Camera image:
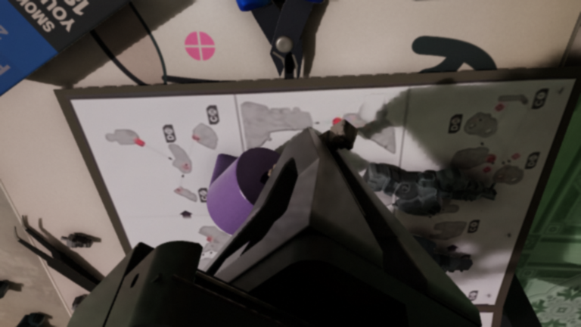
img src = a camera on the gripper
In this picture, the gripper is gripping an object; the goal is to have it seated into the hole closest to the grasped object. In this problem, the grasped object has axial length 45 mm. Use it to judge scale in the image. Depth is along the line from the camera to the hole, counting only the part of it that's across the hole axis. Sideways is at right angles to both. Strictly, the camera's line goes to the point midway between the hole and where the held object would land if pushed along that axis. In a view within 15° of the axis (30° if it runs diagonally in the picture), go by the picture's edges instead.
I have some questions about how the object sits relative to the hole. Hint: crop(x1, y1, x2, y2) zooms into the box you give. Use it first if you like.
crop(200, 140, 300, 240)
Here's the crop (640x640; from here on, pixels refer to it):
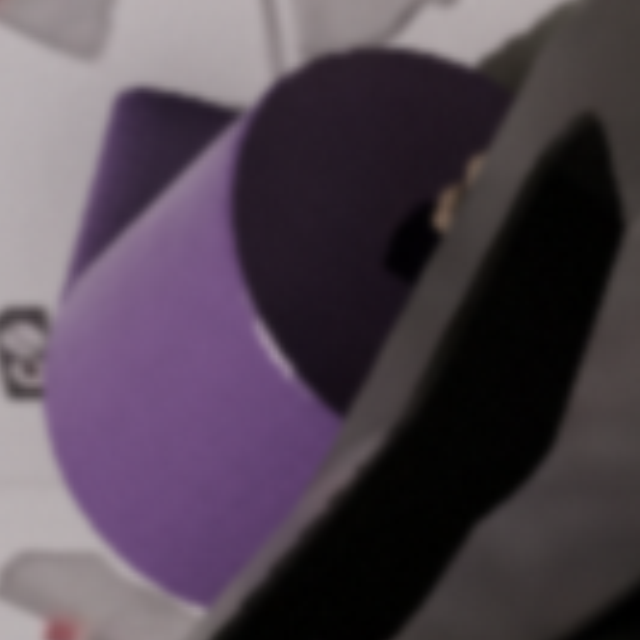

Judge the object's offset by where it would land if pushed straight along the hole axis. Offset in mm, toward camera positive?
2.9 mm

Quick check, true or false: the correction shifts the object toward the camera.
False
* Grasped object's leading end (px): (482,213)
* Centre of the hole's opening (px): (439,252)
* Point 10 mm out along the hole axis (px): (514,191)
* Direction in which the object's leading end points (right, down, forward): [-0.60, 0.35, 0.73]
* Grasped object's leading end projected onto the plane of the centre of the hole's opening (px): (412,270)
